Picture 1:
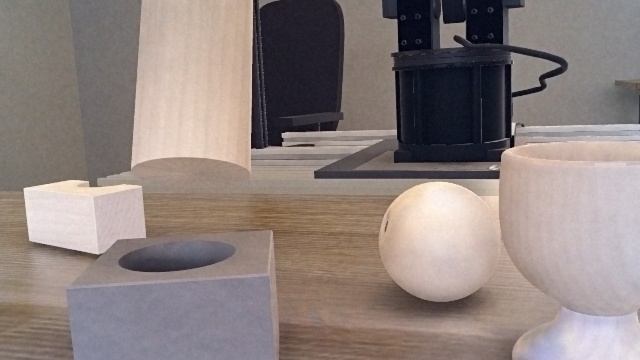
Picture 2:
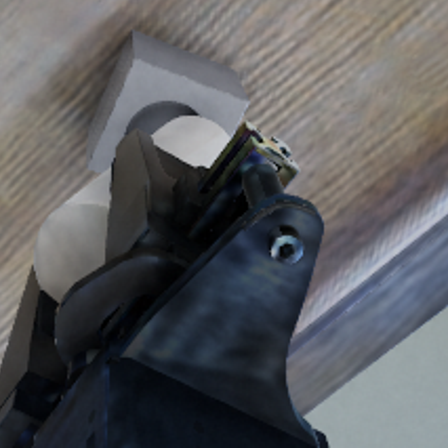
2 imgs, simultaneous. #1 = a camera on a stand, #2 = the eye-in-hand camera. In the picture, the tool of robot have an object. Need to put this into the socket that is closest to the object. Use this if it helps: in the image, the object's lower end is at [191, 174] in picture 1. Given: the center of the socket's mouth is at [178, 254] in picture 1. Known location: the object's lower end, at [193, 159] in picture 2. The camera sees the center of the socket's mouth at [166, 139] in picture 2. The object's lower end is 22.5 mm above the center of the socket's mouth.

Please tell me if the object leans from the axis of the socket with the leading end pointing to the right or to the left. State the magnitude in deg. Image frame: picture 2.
17° right
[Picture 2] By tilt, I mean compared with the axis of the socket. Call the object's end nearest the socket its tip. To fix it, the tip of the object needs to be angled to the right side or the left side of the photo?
It needs to be angled to the left side.
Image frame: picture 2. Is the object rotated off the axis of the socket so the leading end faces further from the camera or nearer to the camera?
further
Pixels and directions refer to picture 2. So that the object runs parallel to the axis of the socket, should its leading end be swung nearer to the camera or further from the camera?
nearer
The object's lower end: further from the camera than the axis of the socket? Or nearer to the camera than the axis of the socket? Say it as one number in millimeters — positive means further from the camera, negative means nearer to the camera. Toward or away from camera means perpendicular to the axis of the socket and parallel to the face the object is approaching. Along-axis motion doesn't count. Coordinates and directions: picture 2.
-2.1
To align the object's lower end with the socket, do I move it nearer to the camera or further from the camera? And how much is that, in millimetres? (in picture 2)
2.1 mm further
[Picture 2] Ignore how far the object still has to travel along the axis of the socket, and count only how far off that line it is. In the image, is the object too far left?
No
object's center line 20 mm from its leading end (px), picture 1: [194, 101]
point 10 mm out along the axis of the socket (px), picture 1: [174, 218]
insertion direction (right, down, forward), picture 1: [0.05, 0.99, 0.15]
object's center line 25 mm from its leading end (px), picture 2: [173, 180]
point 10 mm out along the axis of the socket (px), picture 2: [168, 152]
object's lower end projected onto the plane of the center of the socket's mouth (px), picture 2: [186, 130]
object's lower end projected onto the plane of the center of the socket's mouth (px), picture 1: [198, 258]
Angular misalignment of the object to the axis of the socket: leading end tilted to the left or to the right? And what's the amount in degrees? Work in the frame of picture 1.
7° left
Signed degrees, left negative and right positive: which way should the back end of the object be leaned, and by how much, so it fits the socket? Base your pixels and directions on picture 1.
-7°
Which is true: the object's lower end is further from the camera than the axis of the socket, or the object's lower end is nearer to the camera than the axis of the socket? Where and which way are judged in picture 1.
nearer
